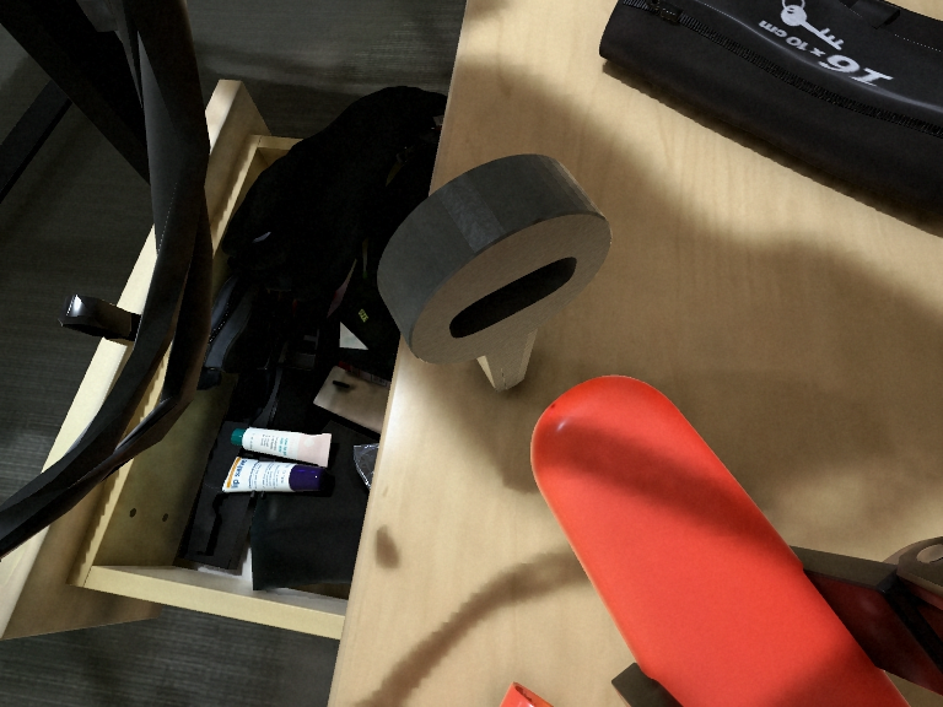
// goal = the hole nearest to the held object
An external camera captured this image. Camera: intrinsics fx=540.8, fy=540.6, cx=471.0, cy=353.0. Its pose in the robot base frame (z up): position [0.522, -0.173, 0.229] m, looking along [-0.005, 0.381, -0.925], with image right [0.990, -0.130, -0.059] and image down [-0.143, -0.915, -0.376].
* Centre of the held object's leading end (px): [568, 391]

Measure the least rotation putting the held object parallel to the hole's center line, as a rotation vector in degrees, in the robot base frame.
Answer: [-7, -3, -3]
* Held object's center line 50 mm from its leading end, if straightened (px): [701, 596]

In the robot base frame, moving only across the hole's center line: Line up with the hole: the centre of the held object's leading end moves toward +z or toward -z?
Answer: +z

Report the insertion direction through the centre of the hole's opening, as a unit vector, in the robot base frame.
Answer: [-0.36, 0.93, 0.00]
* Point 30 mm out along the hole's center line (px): [579, 398]

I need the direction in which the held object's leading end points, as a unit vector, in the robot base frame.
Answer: [-0.40, 0.90, 0.14]
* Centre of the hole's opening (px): [514, 298]
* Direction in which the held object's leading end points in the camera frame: [-0.52, -0.82, 0.22]

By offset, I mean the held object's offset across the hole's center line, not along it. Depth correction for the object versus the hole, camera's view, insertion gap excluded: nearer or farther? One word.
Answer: nearer

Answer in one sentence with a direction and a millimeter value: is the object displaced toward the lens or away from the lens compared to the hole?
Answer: It is displaced 1.3 mm away from the lens.

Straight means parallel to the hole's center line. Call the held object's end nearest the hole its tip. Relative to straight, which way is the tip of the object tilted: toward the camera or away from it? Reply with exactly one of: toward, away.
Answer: toward
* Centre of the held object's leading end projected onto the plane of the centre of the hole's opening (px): [510, 303]

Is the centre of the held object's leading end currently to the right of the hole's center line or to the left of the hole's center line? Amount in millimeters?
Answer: Left, 1.3 mm

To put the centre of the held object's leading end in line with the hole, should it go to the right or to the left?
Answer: Right
